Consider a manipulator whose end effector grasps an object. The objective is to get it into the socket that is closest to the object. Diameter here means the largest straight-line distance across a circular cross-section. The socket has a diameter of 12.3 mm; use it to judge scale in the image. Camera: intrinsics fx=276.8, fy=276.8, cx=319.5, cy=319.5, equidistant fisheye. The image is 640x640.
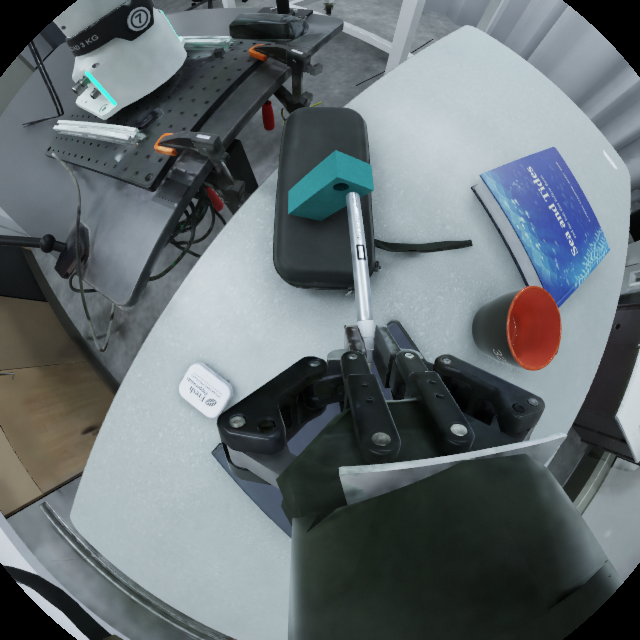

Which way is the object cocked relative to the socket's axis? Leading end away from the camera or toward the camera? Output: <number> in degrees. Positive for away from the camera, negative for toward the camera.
11
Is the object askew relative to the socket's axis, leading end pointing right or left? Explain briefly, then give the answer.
Leading end at (352, 195)
50 mm back along its center line: (359, 252)
If it were straight, that would be at (356, 257)
The difference has a component of 2.7 px right
At about 1.43 px/mm, that's 2.7 / 1.43 = 1.9 mm
Its tail end leans asin(1.9 / 50) = 2° that way, so its leading end points left
So: Left
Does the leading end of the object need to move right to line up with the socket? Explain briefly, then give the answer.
Leading end at (352, 195), socket at (341, 187)
Gap along the axis ≈ 5.7 mm
Pushed straight in, it lands at (351, 189)
Its miss has a component of 10.7 px right
Scale that way ≈ 1.31 px/mm
Offset = 10.7 / 1.31 = 8.2 mm
So: No
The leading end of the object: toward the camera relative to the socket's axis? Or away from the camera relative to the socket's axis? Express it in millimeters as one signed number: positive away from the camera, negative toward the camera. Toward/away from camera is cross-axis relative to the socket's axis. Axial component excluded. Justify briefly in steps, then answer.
Leading end at (352, 195), socket at (341, 187)
Gap along the axis ≈ 5.7 mm
Pushed straight in, it lands at (351, 189)
Its miss has a component of 2.6 px away from the camera
Scale that way ≈ 0.62 px/mm
Offset = 2.6 / 0.62 = 4.2 mm
So: 4.2
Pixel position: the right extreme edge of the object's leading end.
(359, 195)
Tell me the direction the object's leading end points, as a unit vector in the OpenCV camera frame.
[-0.04, -0.97, 0.24]
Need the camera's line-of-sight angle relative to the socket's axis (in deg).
60
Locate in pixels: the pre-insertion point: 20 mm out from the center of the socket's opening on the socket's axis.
(342, 210)
